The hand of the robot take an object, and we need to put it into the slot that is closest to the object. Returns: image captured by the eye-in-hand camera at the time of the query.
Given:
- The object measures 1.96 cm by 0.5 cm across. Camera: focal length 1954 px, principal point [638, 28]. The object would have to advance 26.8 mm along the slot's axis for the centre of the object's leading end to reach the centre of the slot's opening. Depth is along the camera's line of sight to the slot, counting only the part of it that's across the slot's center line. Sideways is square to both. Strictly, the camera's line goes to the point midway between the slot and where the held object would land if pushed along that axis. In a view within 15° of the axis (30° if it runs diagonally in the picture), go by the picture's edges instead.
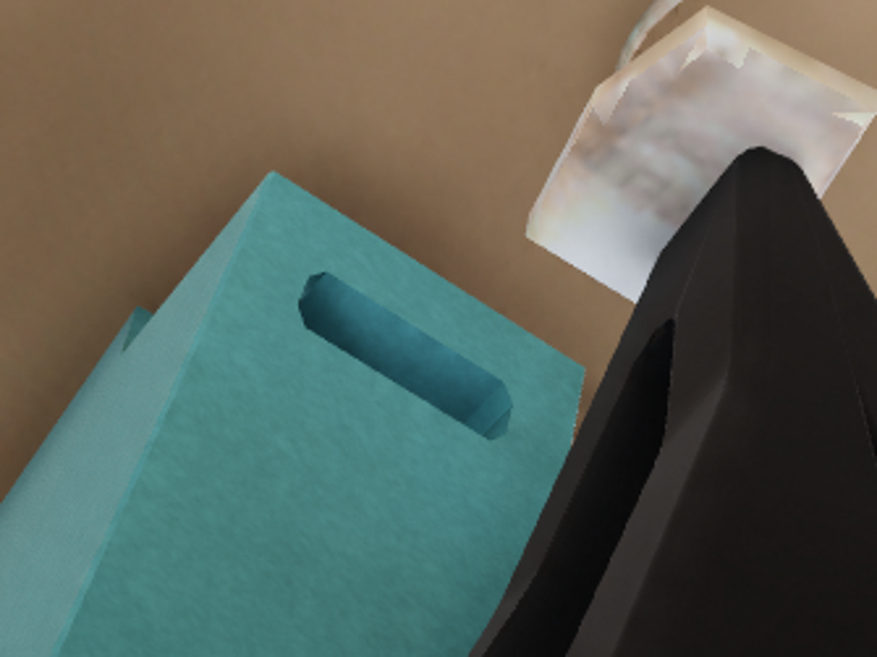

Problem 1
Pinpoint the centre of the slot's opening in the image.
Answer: [407, 355]

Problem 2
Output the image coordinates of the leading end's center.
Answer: [592, 265]

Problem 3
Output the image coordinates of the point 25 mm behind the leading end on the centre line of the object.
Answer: [790, 72]

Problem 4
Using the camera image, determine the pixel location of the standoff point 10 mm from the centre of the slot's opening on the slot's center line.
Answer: [468, 289]

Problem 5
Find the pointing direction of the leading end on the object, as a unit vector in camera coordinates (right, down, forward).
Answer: [-0.59, 0.63, 0.50]

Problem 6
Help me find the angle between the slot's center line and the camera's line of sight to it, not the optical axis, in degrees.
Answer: 50.9°

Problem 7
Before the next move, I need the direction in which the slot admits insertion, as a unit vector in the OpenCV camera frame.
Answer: [-0.59, 0.66, 0.46]

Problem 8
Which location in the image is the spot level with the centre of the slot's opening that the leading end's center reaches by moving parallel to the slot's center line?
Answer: [411, 452]

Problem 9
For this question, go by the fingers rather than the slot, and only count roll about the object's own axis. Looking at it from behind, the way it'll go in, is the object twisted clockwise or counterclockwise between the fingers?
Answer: clockwise

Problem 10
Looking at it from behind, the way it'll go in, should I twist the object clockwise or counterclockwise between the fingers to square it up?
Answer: counterclockwise

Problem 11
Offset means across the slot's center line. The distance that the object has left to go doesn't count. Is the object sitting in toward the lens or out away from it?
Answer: in

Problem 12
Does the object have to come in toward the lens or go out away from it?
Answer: out

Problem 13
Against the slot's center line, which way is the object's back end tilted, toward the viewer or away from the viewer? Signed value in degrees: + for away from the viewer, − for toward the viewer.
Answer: -2.6

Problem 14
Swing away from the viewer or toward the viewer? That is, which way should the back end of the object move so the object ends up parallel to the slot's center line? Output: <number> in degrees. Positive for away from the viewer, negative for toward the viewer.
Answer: 2.6

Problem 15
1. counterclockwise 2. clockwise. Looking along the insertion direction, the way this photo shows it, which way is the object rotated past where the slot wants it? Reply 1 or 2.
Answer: 1

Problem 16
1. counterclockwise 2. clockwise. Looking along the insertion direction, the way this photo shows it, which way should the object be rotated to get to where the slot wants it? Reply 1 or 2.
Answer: 2

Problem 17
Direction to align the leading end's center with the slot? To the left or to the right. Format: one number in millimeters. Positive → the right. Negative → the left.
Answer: -6.1

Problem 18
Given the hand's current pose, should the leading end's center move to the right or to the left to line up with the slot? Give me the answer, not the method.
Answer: left
